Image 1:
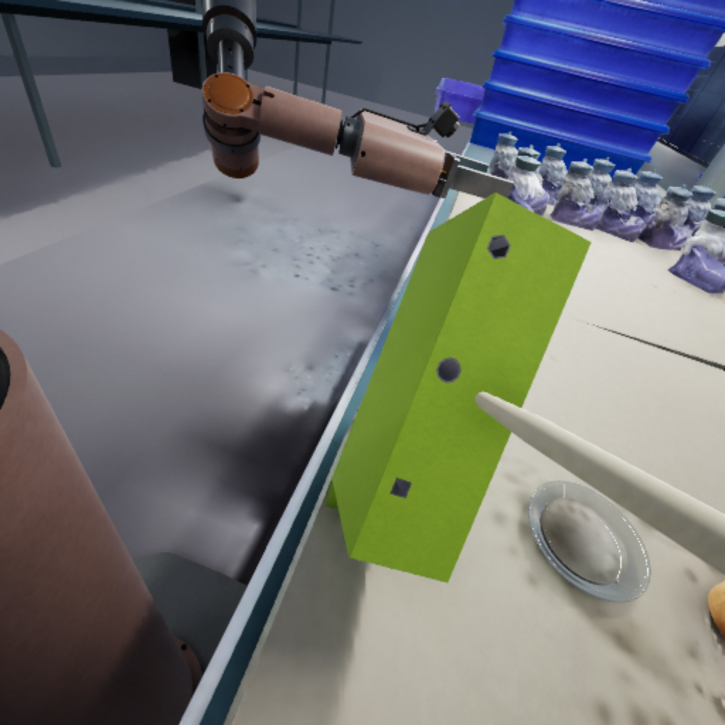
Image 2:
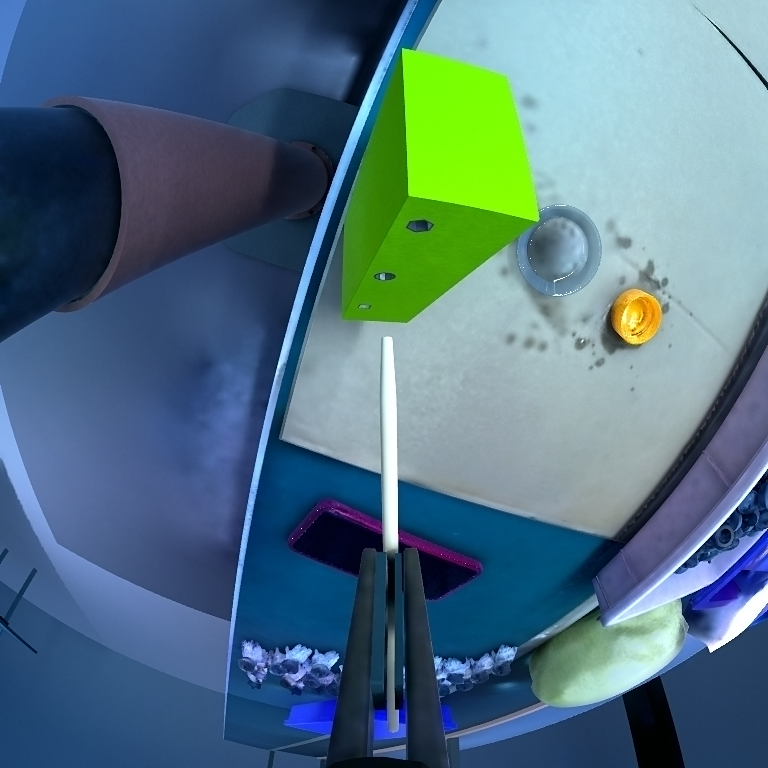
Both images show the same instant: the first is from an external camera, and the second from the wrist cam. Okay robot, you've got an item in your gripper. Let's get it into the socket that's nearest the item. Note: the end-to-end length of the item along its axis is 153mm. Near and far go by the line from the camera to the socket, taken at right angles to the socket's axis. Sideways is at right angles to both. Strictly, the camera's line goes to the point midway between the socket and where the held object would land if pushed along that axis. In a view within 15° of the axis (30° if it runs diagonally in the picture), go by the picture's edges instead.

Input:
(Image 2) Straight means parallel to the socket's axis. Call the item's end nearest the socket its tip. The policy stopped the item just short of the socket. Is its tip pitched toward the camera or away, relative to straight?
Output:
Its tip is pitched toward the camera.
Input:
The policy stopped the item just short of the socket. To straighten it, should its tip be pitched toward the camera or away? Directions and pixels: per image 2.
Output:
Its tip should be pitched away from the camera.
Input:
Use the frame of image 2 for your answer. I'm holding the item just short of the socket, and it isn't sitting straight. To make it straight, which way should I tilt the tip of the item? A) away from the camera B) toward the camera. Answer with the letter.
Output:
A
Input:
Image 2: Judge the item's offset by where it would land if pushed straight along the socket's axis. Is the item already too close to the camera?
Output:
No
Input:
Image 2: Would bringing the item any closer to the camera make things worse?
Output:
No
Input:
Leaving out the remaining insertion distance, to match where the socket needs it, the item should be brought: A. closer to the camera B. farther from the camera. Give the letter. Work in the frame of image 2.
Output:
A
